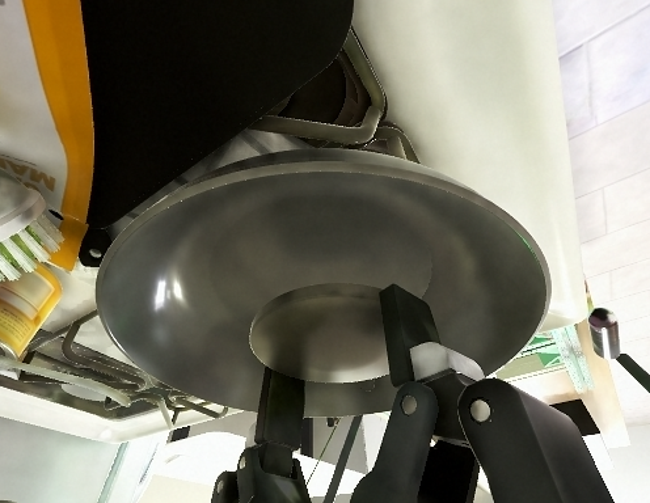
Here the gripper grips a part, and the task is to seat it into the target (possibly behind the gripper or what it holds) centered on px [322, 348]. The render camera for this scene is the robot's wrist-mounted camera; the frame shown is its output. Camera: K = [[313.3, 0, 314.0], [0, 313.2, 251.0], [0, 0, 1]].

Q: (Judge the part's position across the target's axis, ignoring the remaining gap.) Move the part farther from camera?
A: Yes
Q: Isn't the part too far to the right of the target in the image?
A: Yes
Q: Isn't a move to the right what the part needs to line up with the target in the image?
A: No
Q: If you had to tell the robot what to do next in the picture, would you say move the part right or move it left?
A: I'd say move it left.
